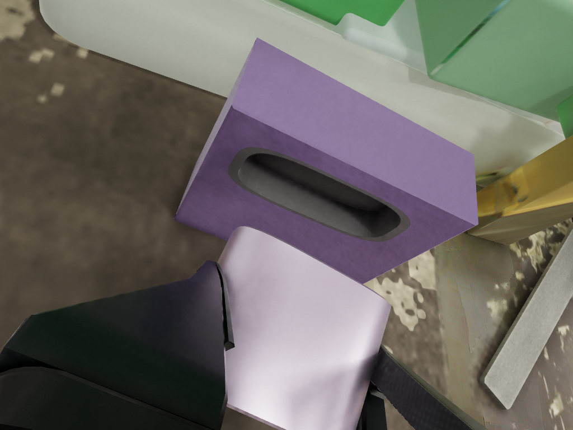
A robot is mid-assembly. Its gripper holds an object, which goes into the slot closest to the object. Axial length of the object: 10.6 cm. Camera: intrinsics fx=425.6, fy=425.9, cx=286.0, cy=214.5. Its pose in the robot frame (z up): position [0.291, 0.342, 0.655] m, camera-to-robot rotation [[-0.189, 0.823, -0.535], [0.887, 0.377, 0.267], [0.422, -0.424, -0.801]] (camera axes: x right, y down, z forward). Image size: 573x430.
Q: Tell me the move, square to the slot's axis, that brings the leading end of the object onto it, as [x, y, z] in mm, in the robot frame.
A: [0.0, -2.3, 1.3]

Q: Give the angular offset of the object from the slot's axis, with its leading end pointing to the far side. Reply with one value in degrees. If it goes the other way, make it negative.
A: -6

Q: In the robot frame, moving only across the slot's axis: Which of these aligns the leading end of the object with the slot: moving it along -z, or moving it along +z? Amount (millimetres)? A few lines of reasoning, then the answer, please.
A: Move right ≈ -1.5 mm, along [0.00, 0.92, 0.40]
Move to the far side ≈ -2.1 mm, along [0.00, 0.40, -0.92]
z: -1.5 × 0.4 + -2.1 × -0.92 = 1.3 mm
So: +z, 1.3 mm

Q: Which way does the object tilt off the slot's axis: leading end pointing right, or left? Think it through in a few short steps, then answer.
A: Leading end at [313, 266]
30 mm back along its center line: [276, 362]
If it were straight, that would be at [296, 366]
The difference has a component of 20.3 px left
At about 3.69 px/mm, that's 20.3 / 3.69 = 5.5 mm
Its tail end leans asin(5.5 / 30) = 11° that way, so its leading end points right
So: right

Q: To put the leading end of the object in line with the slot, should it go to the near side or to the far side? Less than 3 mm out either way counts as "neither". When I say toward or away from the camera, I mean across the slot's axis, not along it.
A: neither

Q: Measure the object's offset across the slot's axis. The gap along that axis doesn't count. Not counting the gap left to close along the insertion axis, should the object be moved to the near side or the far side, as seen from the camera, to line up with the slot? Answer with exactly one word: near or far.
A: near

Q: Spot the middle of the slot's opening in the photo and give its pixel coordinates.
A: [320, 199]

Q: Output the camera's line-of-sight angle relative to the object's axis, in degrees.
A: 70°

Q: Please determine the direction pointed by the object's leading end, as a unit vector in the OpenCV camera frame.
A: [0.37, -0.83, 0.42]

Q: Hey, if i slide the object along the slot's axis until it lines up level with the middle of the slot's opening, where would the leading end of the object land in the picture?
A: [324, 203]
